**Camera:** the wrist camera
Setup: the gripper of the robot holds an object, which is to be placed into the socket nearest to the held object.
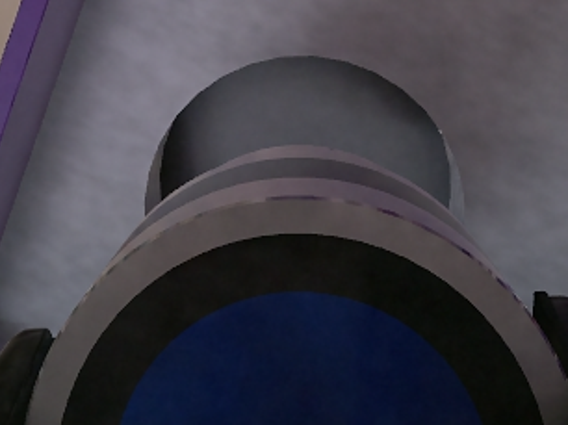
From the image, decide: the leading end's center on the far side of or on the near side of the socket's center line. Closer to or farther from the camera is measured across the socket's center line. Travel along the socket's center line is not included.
Far side

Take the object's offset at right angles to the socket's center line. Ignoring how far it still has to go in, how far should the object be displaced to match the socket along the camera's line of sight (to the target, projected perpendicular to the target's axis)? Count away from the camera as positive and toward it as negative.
-4.5 mm

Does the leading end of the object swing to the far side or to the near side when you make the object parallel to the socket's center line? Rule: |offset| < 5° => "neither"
Near side

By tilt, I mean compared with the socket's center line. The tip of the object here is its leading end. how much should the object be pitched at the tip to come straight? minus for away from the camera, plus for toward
+7°

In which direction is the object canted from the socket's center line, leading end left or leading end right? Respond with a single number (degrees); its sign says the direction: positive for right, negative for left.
-1
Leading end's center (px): (300, 310)
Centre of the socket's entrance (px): (303, 213)
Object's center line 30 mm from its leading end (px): (300, 404)
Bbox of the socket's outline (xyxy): [145, 56, 463, 365]
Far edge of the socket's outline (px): (298, 367)
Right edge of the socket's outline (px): (465, 220)
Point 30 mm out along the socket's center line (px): (300, 289)
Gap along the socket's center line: 27.4 mm
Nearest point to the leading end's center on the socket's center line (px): (301, 281)
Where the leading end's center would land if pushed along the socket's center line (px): (302, 238)
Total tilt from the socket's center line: 7°
